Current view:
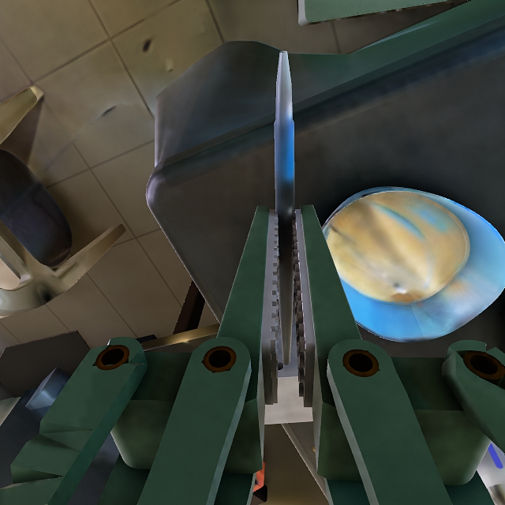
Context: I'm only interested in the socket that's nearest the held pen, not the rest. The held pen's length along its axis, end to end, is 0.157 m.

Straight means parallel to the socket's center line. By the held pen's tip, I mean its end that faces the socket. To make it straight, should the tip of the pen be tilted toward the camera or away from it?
The tip should be tilted 10° toward the camera.
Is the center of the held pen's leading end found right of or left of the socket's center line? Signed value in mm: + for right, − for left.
+4.5
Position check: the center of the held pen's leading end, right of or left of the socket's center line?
Right
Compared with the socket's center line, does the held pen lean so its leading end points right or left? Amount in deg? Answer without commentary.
Right, 1 degree
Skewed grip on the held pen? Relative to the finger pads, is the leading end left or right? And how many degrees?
0 degrees
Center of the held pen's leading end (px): (286, 362)
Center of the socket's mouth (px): (278, 365)
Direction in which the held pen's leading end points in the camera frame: [0.07, 0.74, 0.67]
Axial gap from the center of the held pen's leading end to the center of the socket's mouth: 5.6 mm
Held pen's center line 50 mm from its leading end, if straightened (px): (288, 293)
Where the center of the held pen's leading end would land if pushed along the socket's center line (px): (286, 369)
